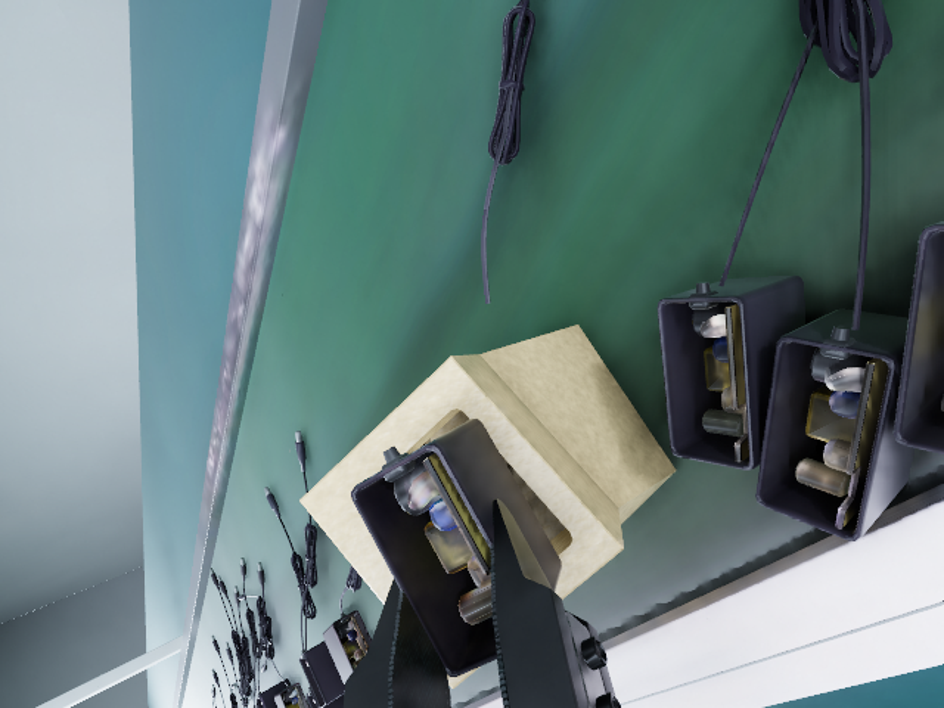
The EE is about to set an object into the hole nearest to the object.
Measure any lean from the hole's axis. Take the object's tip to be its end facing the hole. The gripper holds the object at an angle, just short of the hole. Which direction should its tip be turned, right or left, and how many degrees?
Left, 3.3 degrees
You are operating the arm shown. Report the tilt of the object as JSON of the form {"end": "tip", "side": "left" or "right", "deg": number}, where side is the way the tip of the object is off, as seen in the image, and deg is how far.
{"end": "tip", "side": "right", "deg": 3.3}
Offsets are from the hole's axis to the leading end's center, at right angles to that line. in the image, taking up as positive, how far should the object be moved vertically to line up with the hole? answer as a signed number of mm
+1.8 mm
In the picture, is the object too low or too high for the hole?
It's too low in the picture.
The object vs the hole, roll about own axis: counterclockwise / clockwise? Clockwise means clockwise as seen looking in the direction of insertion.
clockwise
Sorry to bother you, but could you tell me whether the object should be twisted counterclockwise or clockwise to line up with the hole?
Counterclockwise
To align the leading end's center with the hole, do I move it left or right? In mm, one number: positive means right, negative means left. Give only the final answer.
-1.4
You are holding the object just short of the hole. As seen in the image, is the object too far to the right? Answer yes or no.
Yes
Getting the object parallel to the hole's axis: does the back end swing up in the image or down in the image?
up
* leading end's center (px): (484, 509)
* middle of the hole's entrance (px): (480, 502)
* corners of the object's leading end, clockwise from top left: (407, 455), (479, 414), (566, 566), (489, 603)
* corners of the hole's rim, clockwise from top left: (390, 466), (457, 404), (576, 540), (504, 600)
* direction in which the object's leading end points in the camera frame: [0.27, -0.04, 0.96]
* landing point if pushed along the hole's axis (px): (485, 508)
